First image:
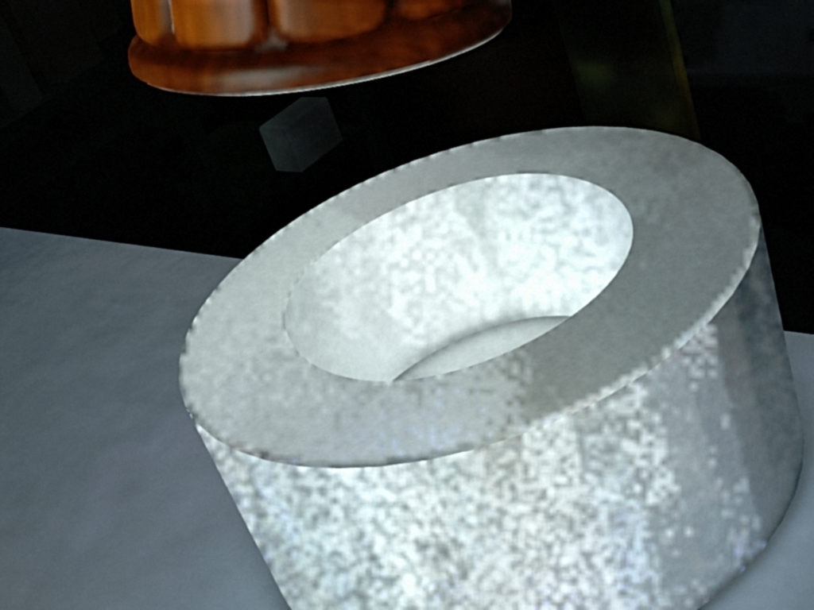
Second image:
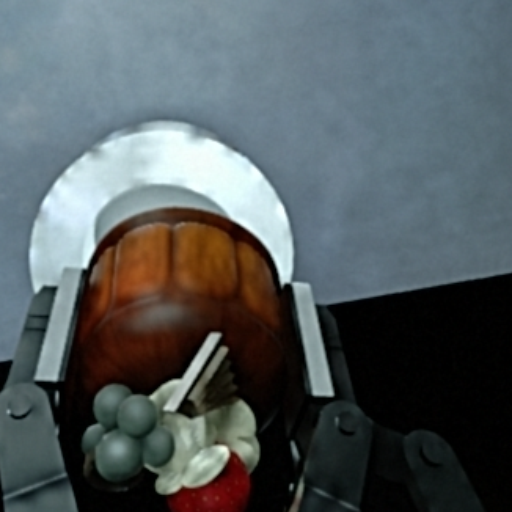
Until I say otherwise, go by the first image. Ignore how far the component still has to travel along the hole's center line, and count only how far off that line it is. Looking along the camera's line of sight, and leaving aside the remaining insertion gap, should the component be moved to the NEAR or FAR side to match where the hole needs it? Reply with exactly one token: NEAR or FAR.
NEAR

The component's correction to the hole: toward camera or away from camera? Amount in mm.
Toward camera, 2 mm.

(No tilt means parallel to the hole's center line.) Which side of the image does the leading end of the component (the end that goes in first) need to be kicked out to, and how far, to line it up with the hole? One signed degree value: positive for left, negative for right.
-11.7°

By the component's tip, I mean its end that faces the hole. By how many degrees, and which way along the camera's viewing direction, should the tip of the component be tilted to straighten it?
4.3° away from the camera

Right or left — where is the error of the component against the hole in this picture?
Left

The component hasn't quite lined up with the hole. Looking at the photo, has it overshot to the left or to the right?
It has overshot to the left.

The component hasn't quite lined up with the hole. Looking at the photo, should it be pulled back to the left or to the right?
It should be pulled back to the right.
